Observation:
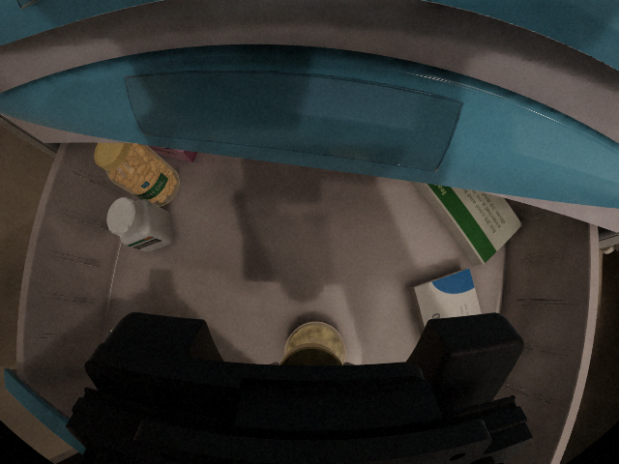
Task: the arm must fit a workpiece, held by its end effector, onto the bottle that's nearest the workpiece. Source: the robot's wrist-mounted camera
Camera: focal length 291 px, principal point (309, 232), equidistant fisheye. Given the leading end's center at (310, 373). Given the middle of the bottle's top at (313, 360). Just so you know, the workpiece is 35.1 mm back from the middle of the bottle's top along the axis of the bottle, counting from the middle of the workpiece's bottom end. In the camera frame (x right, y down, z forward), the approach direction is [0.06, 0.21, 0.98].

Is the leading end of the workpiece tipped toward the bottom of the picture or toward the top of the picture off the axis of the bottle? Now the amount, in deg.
3° up

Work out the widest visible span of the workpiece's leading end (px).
64

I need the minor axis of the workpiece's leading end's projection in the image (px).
58

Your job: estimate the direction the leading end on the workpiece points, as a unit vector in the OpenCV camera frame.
[-0.01, 0.16, 0.99]

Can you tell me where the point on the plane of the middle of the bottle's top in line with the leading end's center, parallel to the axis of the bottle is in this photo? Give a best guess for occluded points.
(313, 360)

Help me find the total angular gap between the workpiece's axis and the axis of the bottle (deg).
5
